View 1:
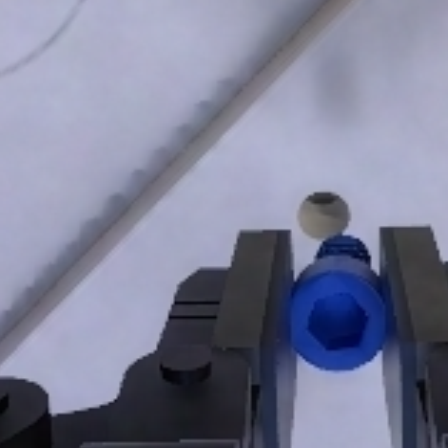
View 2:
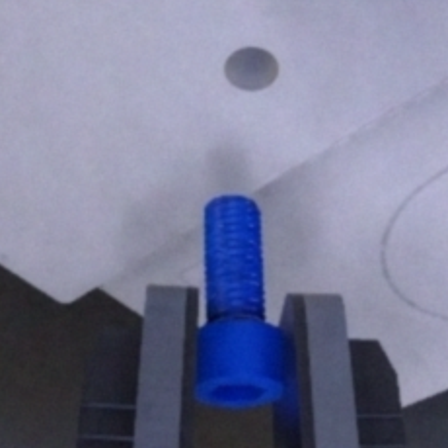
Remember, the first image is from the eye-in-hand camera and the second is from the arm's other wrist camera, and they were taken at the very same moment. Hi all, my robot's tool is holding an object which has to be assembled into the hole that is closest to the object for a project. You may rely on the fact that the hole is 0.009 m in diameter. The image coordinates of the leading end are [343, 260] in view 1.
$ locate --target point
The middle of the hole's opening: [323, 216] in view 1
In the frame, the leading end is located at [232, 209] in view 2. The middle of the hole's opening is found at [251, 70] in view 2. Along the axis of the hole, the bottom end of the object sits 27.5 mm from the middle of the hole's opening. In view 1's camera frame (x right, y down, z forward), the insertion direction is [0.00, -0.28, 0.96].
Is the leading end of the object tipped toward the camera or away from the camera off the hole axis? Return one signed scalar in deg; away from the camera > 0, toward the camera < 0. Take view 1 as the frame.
+13
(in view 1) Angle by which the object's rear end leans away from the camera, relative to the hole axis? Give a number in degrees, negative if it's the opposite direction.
-13
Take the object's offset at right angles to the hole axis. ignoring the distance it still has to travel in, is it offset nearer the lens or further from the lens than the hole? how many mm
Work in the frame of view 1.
nearer the lens, 5.9 mm
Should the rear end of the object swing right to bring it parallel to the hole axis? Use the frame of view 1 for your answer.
Yes
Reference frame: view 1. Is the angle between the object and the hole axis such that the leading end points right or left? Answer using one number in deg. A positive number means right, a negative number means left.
+3
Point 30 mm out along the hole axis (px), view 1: [328, 306]
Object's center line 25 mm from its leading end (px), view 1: [337, 315]
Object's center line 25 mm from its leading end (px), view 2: [238, 369]
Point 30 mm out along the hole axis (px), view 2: [252, 193]
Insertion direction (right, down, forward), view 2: [0.00, -0.77, 0.64]
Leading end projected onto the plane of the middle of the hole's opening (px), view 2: [234, 97]
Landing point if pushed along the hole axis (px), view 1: [336, 183]
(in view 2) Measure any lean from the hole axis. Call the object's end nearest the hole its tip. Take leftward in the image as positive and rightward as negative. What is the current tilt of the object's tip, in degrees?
3°
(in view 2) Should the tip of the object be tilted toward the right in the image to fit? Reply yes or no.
yes
